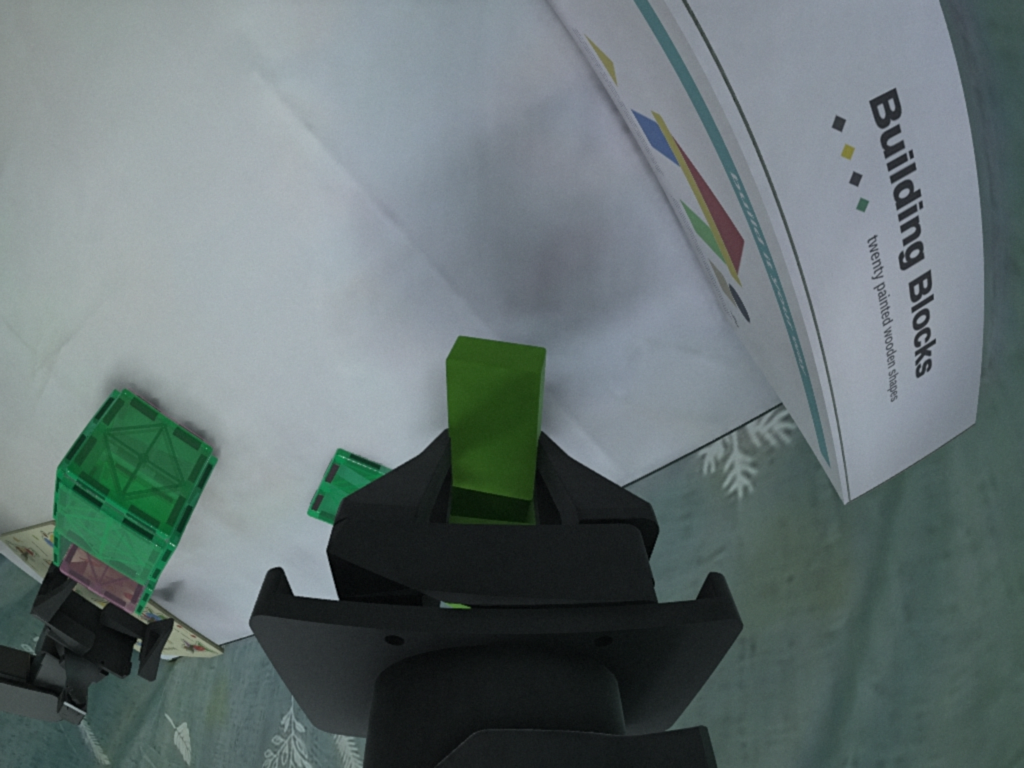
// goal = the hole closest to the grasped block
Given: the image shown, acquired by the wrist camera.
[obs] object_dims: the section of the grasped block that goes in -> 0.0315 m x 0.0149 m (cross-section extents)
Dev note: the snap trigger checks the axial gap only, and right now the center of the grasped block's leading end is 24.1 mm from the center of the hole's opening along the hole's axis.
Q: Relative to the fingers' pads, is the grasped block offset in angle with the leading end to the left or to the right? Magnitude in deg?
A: Left, 1°

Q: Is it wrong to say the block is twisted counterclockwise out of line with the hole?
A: Yes

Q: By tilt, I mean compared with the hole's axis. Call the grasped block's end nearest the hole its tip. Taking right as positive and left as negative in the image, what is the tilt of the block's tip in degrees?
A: 6°

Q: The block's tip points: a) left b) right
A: b

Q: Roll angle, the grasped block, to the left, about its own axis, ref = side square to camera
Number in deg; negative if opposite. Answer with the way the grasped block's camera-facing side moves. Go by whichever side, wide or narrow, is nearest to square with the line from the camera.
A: 8

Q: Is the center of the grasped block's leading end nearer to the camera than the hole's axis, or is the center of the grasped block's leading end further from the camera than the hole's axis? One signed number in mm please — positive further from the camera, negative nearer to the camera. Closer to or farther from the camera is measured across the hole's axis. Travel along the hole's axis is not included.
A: -10.0

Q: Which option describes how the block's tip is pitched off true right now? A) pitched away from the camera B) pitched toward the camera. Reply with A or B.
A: A

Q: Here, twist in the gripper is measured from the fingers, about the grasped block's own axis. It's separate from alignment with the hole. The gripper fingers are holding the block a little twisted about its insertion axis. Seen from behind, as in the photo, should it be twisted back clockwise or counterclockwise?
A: Counterclockwise

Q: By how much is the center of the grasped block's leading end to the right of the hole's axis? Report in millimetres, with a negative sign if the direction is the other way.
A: -1.8
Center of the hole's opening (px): (494, 501)
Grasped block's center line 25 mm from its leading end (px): (498, 432)
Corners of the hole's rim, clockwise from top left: (452, 478), (535, 487), (538, 524), (449, 515)
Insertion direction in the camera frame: [-0.18, 0.78, 0.59]
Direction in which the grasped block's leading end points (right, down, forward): [-0.07, 0.79, 0.61]
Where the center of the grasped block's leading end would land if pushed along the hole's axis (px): (485, 517)
